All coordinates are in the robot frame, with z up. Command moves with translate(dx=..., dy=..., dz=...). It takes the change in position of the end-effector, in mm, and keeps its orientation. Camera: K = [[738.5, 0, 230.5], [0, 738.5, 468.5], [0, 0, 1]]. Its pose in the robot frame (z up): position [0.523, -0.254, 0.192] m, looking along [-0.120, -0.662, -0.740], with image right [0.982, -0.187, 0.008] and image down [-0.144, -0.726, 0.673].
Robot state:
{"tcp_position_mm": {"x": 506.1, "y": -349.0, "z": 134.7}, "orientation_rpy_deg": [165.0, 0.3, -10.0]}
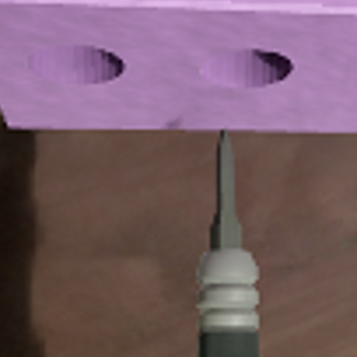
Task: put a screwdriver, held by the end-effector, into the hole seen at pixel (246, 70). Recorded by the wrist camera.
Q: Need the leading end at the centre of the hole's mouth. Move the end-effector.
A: translate(dx=3.9, dy=6.9, dz=3.4)
